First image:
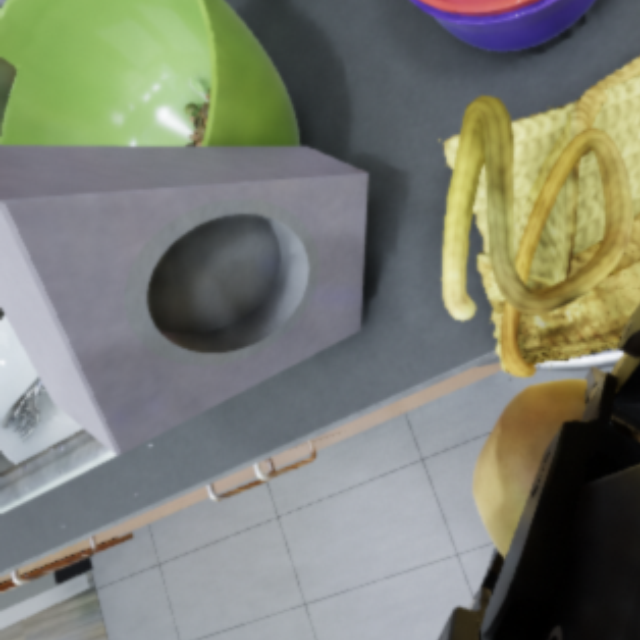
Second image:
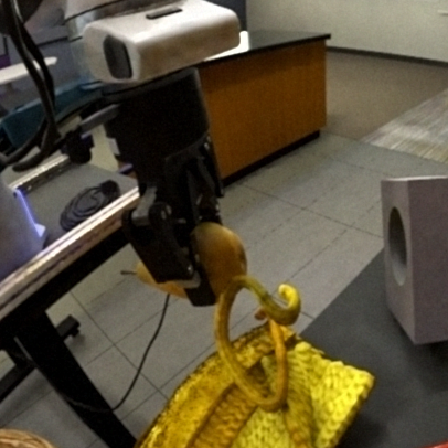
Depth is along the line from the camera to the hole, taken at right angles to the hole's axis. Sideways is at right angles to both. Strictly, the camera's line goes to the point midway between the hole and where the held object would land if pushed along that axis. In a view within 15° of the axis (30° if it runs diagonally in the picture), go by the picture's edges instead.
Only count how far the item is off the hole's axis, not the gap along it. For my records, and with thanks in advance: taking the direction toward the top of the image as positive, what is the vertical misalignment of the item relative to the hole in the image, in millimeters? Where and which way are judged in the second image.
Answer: -2 mm
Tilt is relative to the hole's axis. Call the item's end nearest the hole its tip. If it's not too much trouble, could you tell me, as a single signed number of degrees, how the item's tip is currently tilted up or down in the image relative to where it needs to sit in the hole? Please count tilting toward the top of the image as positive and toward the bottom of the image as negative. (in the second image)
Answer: +5°
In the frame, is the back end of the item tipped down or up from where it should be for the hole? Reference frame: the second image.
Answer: down
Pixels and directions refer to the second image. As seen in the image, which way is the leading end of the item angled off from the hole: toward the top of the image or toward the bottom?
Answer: top
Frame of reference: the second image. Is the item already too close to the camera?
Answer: No
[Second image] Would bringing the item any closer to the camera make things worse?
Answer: No
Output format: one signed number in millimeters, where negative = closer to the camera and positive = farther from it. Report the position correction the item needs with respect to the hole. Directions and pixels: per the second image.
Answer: -3
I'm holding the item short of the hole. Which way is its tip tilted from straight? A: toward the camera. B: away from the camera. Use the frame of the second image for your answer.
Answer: A
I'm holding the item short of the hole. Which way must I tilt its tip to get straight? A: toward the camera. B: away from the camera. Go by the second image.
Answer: B
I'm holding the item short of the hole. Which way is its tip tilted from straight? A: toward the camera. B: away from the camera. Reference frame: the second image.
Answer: A
